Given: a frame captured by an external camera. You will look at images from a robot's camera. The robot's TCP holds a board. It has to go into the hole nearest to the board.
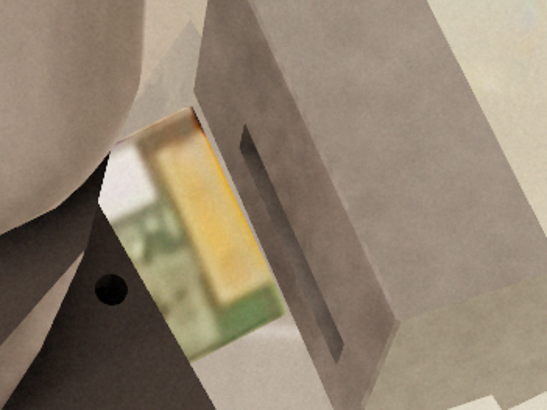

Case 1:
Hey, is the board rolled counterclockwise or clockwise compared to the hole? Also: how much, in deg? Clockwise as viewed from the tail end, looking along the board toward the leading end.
31.7 deg clockwise
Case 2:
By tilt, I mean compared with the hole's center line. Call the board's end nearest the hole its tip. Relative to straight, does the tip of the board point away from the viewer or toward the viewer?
away
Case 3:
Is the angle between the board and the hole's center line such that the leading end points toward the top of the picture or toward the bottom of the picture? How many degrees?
9.7 deg up
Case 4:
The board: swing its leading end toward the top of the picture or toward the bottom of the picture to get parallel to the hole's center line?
Down
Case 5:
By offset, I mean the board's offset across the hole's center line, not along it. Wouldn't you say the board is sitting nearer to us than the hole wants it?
No
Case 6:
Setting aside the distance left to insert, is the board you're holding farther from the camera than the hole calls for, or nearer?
Farther
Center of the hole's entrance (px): (289, 242)
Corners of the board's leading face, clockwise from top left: (189, 104), (196, 103), (289, 313), (281, 312)
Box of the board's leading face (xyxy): [189, 103, 289, 313]
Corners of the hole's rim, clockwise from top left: (244, 122), (344, 344), (336, 366), (239, 148)
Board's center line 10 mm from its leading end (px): (192, 233)
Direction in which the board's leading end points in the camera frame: [0.85, -0.45, 0.29]
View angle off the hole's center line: 73.6 deg
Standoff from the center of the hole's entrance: 6 mm
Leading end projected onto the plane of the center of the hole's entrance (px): (270, 200)
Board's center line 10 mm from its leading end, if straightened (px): (187, 225)
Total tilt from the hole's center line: 10.3 deg
